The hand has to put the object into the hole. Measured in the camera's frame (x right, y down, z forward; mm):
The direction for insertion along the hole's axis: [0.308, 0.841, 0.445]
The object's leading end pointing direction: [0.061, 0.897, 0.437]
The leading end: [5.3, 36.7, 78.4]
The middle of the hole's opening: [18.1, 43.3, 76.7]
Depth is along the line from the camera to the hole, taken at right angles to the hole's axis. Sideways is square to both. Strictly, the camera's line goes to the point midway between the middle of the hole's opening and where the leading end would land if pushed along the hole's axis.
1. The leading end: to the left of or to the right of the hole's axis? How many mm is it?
9.5 mm left
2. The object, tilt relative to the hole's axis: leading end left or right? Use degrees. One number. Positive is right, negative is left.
-15
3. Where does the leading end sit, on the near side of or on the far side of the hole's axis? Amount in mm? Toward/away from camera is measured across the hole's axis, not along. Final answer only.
6.7 mm to the far side
